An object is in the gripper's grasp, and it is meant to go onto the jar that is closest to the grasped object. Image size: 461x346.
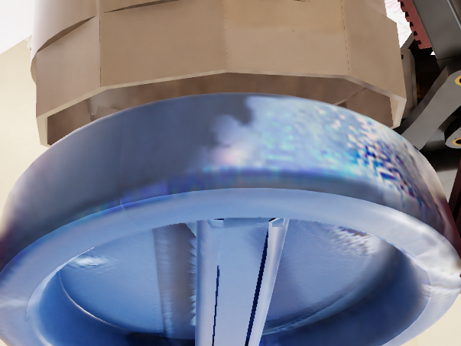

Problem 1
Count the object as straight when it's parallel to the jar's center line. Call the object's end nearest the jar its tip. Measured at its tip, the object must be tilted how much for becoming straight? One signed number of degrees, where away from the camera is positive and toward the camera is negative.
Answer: -27°

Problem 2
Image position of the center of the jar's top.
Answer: (223, 135)

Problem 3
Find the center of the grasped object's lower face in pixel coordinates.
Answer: (227, 241)

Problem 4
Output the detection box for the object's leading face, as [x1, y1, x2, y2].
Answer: [3, 88, 438, 324]

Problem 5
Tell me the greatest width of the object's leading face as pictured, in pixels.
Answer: 436 px

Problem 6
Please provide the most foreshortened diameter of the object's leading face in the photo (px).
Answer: 233 px

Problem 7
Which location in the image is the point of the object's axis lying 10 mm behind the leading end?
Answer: (230, 285)

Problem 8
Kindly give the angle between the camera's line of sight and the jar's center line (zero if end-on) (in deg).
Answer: 76°

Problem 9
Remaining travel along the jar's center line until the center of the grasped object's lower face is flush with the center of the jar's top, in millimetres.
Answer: 22.9 mm

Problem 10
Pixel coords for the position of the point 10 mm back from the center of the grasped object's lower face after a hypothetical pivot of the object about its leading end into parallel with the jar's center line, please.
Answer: (230, 290)

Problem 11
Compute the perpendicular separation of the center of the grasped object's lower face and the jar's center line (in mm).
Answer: 0.8 mm
